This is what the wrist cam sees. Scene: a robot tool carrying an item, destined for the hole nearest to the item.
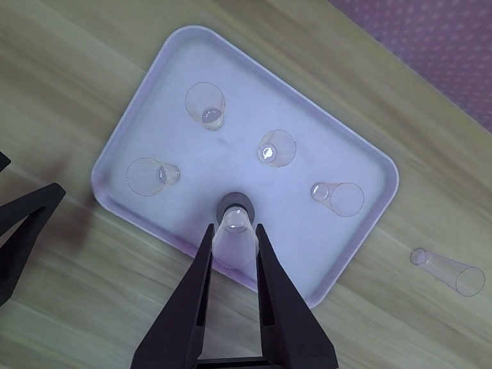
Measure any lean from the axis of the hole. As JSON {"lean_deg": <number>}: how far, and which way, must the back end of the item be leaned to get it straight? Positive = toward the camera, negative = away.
{"lean_deg": 5}

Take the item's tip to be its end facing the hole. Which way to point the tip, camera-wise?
Away from the camera.

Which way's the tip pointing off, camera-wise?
Toward the camera.
